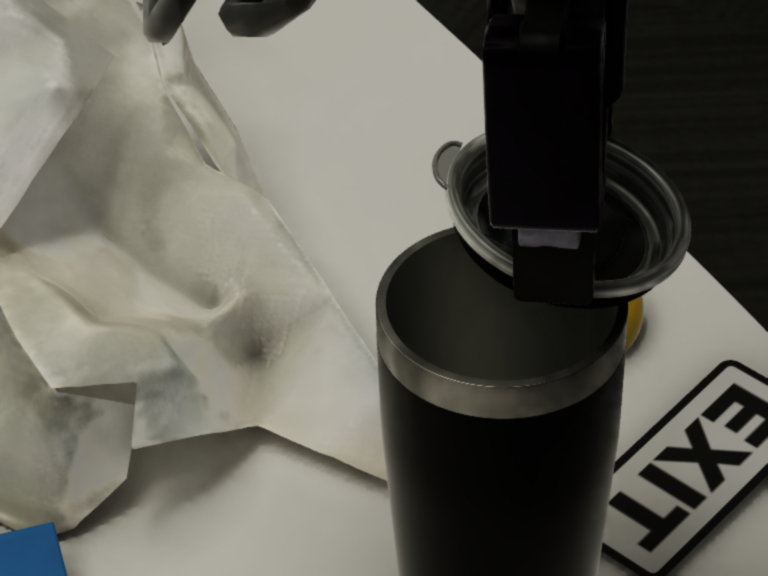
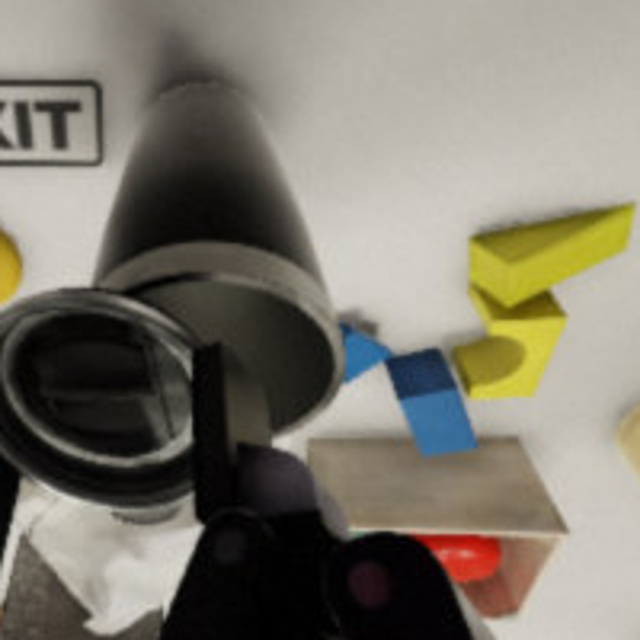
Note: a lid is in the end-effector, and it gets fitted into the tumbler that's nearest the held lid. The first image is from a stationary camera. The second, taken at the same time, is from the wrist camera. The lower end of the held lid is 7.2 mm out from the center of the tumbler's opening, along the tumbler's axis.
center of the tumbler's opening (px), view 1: (501, 300)
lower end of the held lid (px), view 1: (560, 232)
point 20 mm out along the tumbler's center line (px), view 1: (502, 246)
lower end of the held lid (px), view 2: (102, 386)
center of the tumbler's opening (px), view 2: (204, 372)
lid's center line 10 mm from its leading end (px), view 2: (93, 412)
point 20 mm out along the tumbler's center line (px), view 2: (206, 436)
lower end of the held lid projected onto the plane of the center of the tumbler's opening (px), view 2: (105, 366)
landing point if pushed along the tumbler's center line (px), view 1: (559, 251)
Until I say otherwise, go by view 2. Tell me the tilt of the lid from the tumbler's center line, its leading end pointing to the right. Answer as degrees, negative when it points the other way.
6
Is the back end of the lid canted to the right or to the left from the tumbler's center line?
left
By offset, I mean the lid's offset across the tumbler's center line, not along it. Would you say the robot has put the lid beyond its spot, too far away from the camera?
Yes
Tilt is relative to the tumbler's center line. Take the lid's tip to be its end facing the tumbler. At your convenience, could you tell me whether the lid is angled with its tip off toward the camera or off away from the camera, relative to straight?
Away
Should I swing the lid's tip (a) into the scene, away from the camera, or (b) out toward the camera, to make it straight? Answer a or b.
b
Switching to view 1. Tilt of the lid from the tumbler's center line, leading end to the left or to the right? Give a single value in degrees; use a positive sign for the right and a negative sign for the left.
-12
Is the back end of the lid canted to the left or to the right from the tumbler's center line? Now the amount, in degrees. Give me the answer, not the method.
12 deg right
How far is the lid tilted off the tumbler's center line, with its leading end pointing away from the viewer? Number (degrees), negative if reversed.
1
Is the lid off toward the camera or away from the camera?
away from the camera
